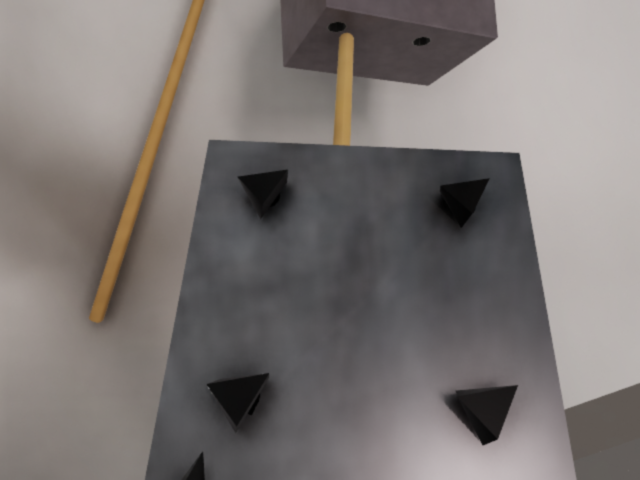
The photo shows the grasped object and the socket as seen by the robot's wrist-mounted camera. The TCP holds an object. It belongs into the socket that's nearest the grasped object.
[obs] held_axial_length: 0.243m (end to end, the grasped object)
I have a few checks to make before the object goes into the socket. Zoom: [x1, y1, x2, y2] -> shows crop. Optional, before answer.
[290, 0, 430, 140]
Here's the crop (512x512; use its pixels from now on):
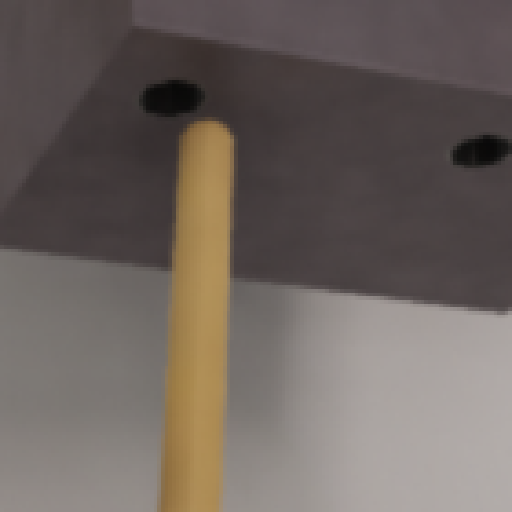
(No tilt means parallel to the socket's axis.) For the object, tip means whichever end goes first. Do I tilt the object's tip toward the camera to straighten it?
Yes.
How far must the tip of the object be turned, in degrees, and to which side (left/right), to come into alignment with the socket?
5 degrees, left
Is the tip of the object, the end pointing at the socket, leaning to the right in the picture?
Yes
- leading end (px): (207, 129)
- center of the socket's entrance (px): (171, 99)
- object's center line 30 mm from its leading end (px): (193, 439)
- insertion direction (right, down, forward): [-0.05, -0.99, 0.10]
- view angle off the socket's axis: 61°
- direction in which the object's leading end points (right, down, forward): [0.05, -0.98, 0.20]
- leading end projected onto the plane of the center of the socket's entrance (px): (205, 97)
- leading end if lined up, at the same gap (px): (173, 130)
